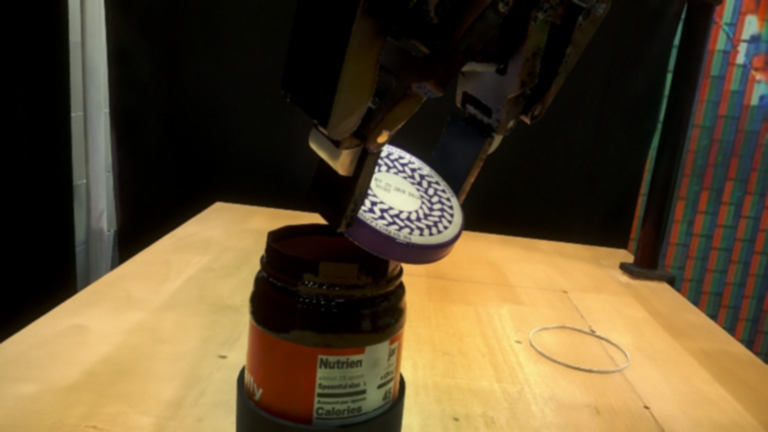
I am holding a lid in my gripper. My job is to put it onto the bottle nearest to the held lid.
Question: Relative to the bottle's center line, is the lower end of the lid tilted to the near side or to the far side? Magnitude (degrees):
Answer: 26 degrees to the far side
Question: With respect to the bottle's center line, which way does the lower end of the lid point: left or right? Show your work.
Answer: Lower end at [387, 205]
10 mm back along its center line: [397, 188]
If it were straight, that would be at [389, 182]
The difference has a component of 8.0 px right
At about 2.37 px/mm, that's 8.0 / 2.37 = 3.4 mm
Its back end leans asin(3.4 / 10) = 20° that way, so its lower end points left
Answer: left
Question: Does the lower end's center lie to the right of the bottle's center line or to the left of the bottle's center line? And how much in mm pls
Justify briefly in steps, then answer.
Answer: Lower end at [387, 205], bottle at [334, 241]
Gap along the axis ≈ 19.5 mm
Pushed straight on, it lands at [382, 248]
Its miss has a component of 48.3 px right
Scale that way ≈ 2.28 px/mm
Offset = 48.3 / 2.28 = 21.2 mm
Answer: 21.2 mm right
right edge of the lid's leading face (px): [455, 232]
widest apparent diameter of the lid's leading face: 157 px
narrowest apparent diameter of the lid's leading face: 90 px
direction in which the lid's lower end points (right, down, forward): [-0.43, 0.69, 0.58]
